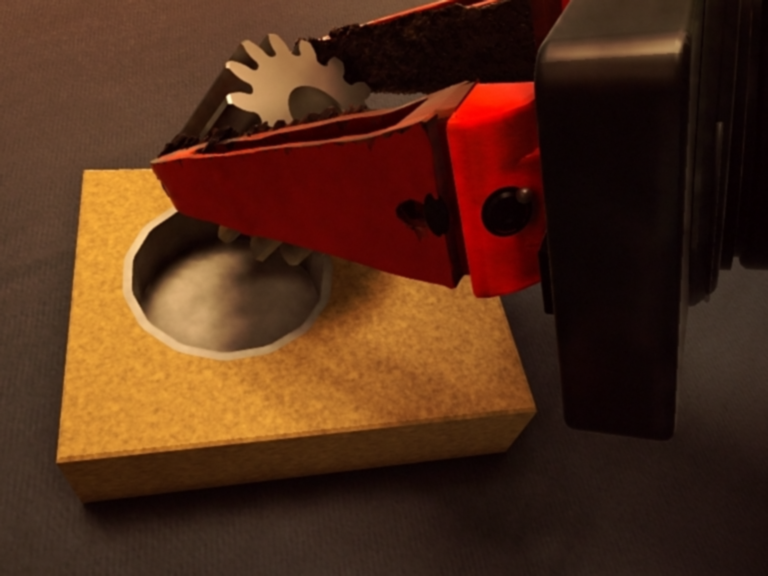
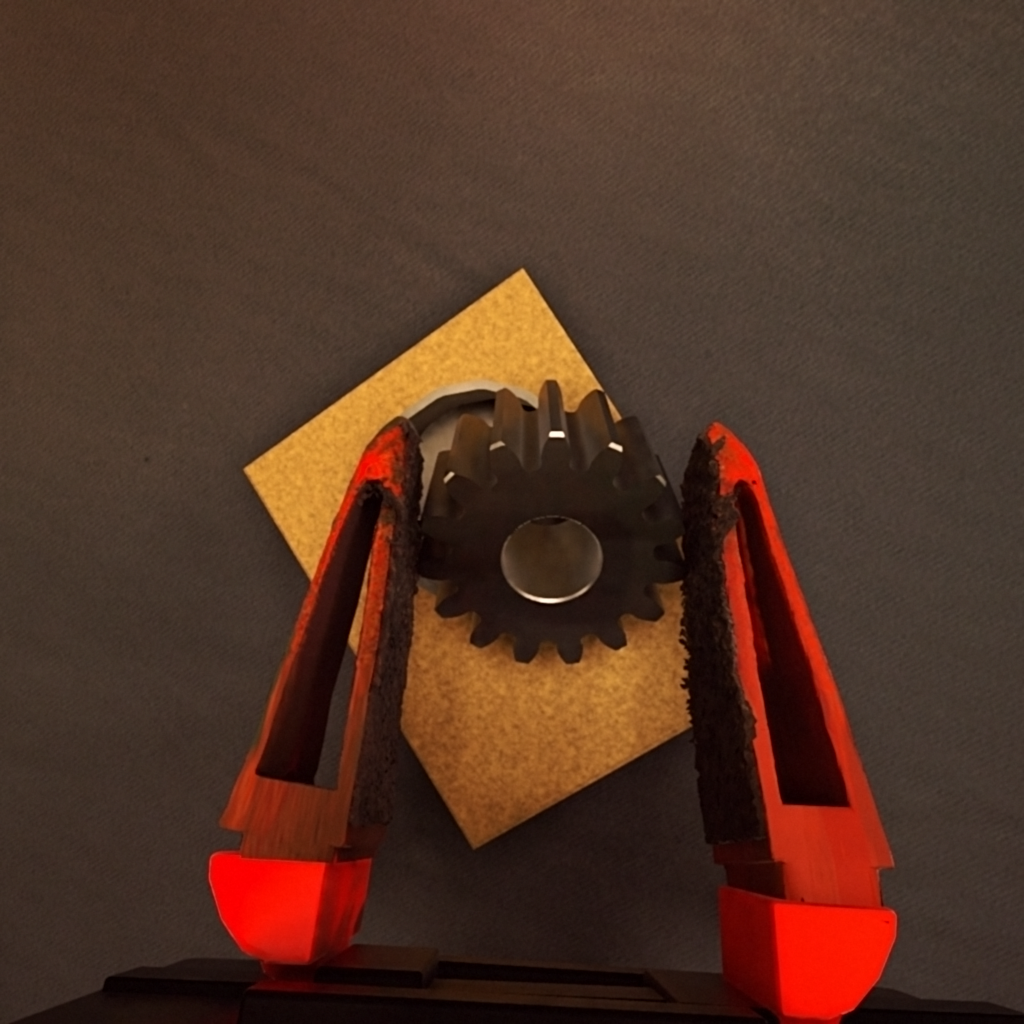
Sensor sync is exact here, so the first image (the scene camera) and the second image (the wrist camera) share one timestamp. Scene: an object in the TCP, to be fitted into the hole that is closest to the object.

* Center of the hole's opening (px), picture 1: (230, 270)
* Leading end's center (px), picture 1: (262, 183)
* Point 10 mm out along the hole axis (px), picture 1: (229, 242)
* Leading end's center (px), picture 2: (547, 489)
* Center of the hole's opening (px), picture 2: (476, 493)
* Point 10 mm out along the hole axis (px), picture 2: (465, 493)
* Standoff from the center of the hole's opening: 13 mm
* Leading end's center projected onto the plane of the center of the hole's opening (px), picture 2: (555, 489)
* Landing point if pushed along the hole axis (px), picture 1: (262, 221)
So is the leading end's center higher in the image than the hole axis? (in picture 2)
Yes
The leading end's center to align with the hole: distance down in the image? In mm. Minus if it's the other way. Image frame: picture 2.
1
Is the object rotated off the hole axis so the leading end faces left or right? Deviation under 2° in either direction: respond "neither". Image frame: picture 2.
Left
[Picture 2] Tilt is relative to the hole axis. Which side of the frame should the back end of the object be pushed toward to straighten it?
Left
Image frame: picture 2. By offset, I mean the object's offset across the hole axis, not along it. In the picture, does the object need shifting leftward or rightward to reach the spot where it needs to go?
It needs shifting leftward.
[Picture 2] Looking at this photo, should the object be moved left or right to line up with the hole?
It should be moved left.
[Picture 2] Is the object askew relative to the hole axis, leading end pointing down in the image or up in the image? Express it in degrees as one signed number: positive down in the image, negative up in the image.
-27
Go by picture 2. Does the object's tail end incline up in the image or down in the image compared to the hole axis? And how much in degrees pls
Down, 27°
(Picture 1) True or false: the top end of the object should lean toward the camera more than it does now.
False
